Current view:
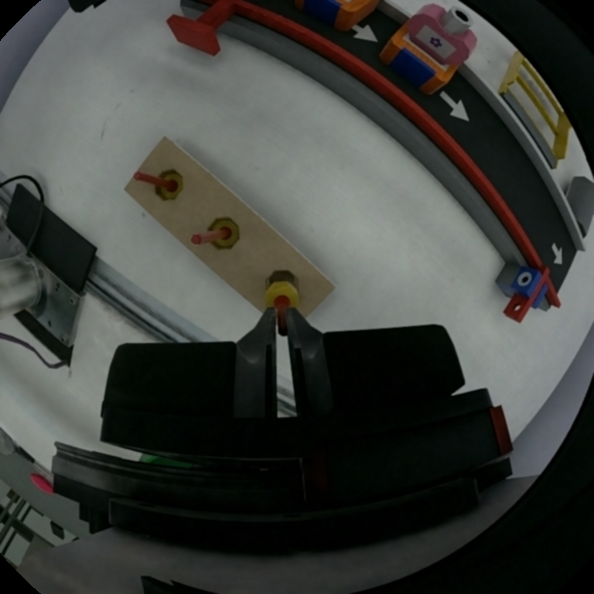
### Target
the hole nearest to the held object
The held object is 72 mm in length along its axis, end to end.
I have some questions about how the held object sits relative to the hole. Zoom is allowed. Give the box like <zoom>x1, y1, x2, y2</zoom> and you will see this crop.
<zoom>230, 240, 330, 340</zoom>
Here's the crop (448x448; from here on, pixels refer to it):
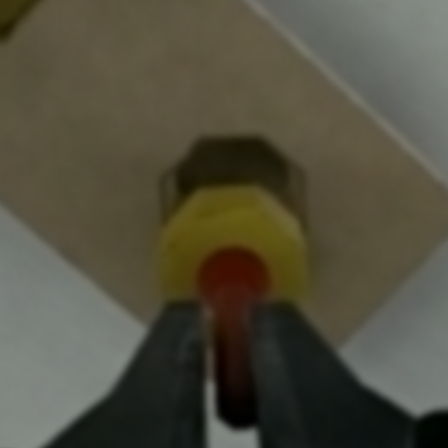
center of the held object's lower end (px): [230, 218]
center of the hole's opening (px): [234, 204]
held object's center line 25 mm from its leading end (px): [232, 269]
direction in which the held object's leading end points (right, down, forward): [-0.07, -0.33, 0.94]
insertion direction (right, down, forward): [-0.07, -0.27, 0.96]
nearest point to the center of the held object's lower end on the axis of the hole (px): [235, 221]
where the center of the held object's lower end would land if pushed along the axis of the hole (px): [229, 201]
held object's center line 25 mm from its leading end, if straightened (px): [232, 258]

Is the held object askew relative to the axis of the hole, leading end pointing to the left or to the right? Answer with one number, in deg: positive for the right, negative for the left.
0

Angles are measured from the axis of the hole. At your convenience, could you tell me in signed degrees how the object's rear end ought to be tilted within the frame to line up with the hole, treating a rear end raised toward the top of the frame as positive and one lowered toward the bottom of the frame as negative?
+4°
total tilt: 4°
